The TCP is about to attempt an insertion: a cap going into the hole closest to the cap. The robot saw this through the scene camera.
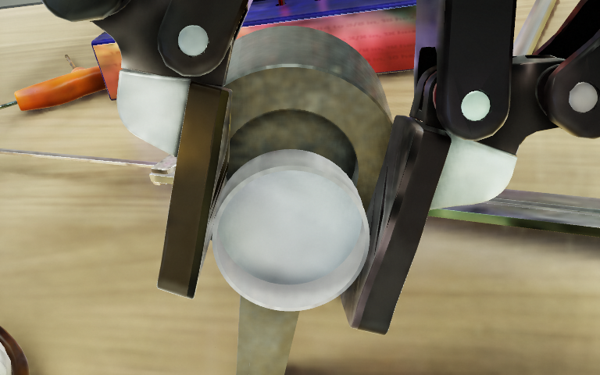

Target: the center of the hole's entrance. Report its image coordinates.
(289, 173)
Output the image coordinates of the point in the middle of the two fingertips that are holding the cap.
(272, 302)
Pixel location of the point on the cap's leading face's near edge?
(288, 147)
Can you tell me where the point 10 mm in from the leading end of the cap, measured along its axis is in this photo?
(290, 237)
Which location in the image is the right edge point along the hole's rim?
(358, 172)
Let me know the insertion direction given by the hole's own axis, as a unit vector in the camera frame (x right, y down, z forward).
[-0.02, -0.45, 0.89]
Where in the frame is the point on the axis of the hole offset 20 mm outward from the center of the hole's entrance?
(290, 219)
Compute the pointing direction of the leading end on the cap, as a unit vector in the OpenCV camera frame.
[-0.04, -0.33, 0.94]
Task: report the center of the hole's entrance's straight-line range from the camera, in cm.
17.9 cm
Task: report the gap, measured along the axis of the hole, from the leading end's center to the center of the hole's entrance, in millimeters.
18.6 mm
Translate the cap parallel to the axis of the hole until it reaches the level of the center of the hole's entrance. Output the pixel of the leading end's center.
(288, 174)
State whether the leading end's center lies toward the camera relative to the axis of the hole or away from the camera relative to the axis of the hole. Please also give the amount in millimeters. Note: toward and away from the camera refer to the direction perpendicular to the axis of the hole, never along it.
away, 0.2 mm
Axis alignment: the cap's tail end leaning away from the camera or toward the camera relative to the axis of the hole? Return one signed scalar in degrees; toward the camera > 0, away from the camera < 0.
7
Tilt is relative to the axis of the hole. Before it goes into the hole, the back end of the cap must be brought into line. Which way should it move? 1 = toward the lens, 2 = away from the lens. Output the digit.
2
